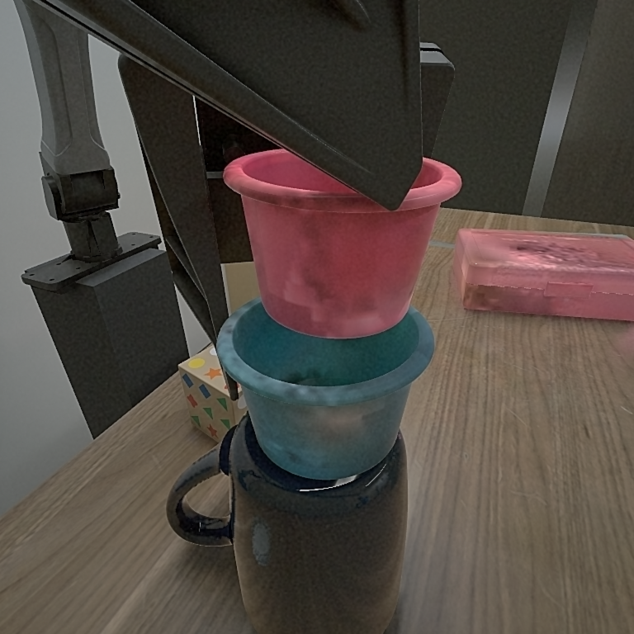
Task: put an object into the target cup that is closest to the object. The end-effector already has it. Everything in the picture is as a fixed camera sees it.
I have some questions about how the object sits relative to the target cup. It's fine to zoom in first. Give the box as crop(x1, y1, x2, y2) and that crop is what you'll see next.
crop(100, 90, 490, 480)
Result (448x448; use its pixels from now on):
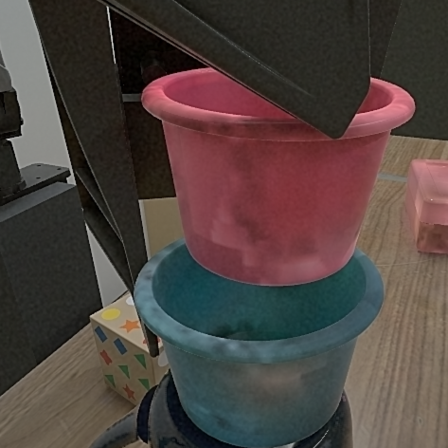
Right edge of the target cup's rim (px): [363, 273]
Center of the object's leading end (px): [269, 240]
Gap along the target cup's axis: 7 mm
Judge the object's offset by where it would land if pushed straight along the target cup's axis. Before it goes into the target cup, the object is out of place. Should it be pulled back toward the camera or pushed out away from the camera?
Pulled back
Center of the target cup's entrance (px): [257, 273]
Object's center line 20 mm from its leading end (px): [272, 180]
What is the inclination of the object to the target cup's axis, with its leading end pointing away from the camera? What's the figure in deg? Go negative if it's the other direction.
+2
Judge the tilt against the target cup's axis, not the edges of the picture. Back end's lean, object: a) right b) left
a
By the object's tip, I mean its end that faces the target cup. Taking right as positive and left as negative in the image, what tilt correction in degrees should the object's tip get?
2°
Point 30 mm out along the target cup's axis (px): [257, 181]
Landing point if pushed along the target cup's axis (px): [269, 259]
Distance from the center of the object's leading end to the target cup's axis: 9 mm
